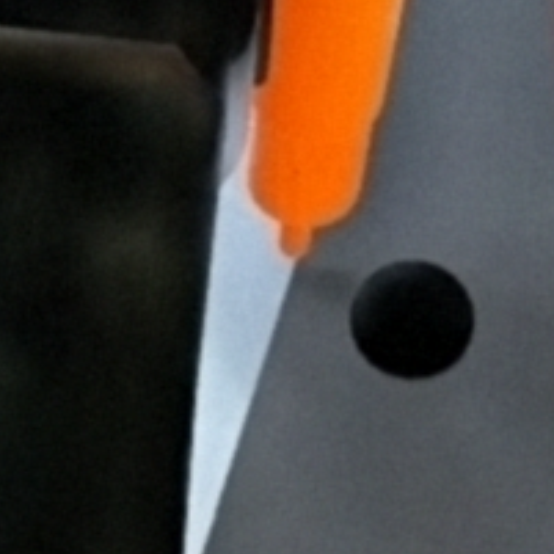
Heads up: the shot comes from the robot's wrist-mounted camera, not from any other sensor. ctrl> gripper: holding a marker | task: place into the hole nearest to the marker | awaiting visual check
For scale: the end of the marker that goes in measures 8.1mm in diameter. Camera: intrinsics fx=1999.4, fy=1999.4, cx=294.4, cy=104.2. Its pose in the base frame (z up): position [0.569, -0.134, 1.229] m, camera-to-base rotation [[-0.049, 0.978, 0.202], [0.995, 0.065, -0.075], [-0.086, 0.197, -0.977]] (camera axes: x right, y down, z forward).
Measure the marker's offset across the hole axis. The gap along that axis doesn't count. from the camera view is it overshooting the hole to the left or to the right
to the left
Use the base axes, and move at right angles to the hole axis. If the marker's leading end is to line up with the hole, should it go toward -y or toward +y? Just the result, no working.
+y
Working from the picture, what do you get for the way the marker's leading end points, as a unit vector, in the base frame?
[0.75, -0.10, -0.66]
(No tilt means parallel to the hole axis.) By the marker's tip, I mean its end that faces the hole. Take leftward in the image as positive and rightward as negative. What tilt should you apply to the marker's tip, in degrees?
-7°
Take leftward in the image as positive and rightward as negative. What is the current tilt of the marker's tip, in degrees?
7°
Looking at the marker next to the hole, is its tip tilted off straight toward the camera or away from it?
Its tip is tilted off toward the camera.
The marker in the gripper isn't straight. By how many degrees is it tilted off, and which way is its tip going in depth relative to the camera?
12°, tip toward the camera
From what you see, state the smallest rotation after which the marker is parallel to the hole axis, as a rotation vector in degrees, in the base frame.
[5, 13, 3]
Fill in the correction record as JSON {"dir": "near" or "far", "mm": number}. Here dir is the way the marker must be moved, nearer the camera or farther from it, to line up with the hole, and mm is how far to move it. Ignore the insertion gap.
{"dir": "near", "mm": 5.0}
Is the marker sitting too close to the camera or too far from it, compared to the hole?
Too far
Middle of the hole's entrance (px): (412, 318)
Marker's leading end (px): (292, 251)
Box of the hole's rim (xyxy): [350, 260, 473, 378]
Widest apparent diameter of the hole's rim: 125 px
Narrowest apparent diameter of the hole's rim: 118 px
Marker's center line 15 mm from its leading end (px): (309, 134)
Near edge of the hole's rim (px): (415, 379)
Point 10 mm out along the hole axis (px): (413, 274)
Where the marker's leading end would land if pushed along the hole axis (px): (293, 261)
